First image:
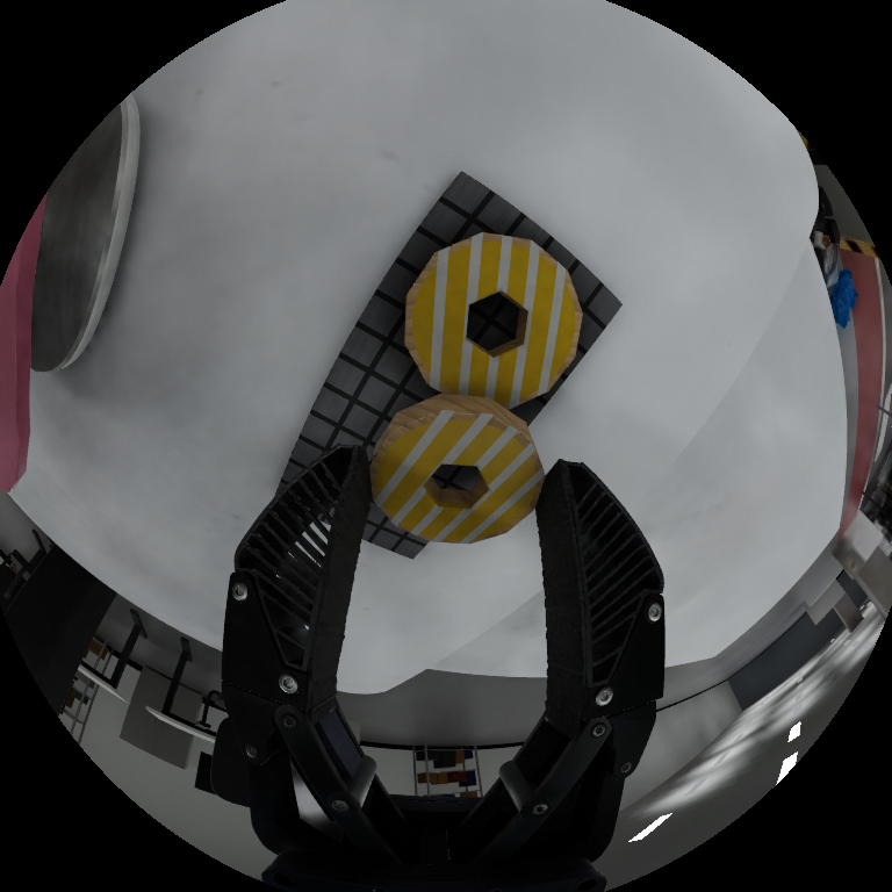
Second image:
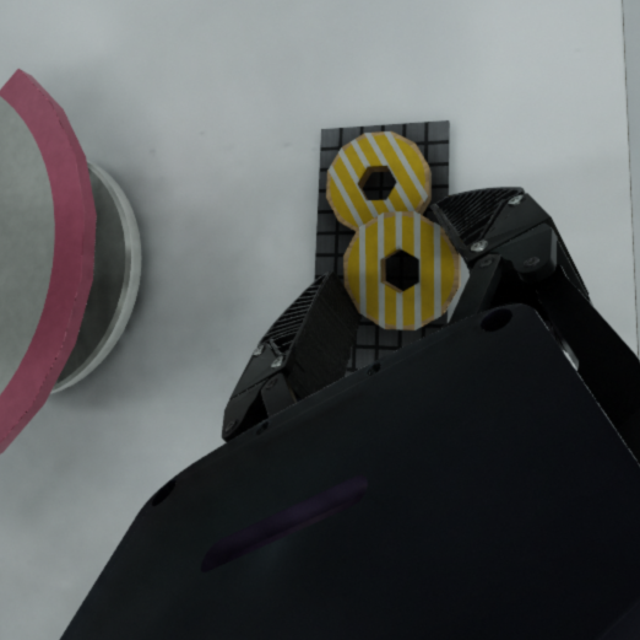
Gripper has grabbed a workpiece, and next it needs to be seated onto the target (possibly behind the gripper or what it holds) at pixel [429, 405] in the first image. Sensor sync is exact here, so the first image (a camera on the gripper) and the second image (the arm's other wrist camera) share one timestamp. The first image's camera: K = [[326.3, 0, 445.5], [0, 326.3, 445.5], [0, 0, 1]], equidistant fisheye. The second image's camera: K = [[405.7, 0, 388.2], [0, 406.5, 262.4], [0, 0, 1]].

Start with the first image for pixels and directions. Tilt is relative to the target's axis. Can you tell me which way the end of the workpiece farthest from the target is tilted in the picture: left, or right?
Left

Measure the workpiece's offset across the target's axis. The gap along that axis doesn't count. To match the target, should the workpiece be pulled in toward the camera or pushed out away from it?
Pulled in

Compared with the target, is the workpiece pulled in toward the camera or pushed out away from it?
Pushed out

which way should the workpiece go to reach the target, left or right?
left

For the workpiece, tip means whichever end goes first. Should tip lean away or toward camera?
away

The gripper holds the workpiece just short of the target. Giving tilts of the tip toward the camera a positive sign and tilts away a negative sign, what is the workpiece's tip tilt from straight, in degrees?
+4°
